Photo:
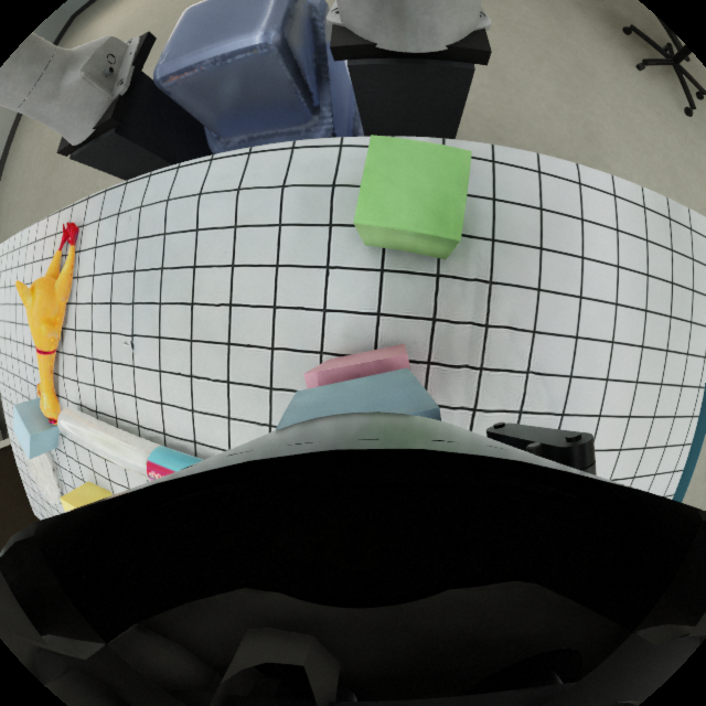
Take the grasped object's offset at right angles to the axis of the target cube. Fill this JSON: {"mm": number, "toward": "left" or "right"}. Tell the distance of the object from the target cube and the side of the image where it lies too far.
{"mm": 2.5, "toward": "right"}

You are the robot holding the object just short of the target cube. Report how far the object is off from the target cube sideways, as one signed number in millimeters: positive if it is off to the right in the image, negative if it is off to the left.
+2.5 mm

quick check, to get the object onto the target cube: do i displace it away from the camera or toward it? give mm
toward the camera, 6.9 mm

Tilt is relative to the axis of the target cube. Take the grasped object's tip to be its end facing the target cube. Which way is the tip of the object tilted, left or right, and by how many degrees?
Left, 9 degrees
